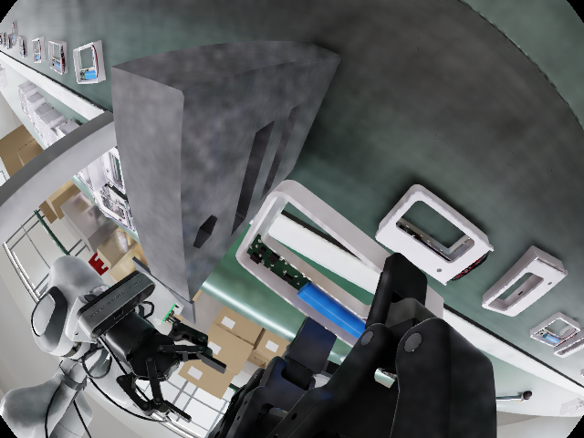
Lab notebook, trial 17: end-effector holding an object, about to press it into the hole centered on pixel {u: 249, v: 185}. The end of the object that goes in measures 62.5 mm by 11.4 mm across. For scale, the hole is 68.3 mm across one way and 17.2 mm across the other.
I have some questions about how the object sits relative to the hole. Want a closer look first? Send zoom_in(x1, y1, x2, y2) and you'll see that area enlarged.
zoom_in(150, 40, 460, 350)
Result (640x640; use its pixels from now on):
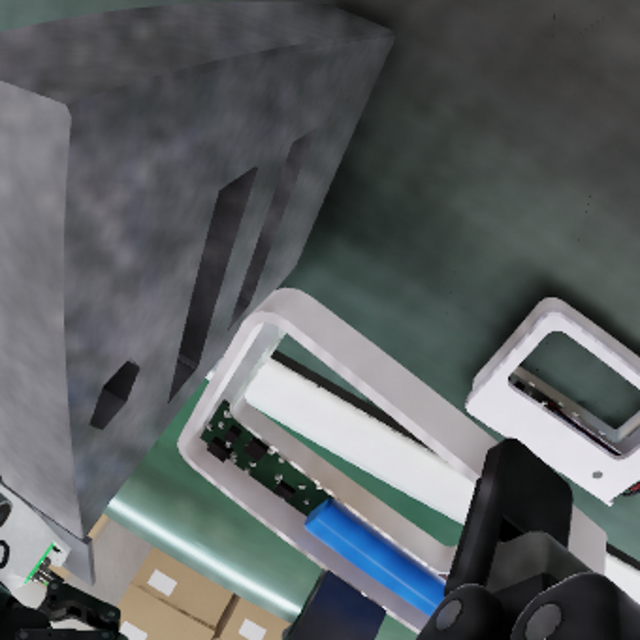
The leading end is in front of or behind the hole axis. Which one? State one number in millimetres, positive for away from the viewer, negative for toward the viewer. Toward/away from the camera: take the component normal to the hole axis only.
0
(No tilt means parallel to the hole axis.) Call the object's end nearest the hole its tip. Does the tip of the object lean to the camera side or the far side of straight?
It leans to the camera side, by 3°.
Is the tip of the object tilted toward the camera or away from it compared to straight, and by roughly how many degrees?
Toward the camera, 3°
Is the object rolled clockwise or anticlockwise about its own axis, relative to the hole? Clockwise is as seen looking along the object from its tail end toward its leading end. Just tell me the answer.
clockwise
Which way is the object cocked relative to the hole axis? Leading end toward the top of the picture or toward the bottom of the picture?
up
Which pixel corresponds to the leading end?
[217, 376]
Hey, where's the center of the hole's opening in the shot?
[205, 299]
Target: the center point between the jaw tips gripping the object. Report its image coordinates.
[439, 511]
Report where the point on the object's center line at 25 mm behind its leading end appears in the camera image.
[302, 440]
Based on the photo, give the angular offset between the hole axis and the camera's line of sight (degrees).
75
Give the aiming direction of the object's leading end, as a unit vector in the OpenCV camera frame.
[-0.80, -0.60, 0.00]
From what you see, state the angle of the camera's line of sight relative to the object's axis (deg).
84
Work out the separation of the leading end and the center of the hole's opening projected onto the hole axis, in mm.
12
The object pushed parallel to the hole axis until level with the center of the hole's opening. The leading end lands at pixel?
[175, 351]
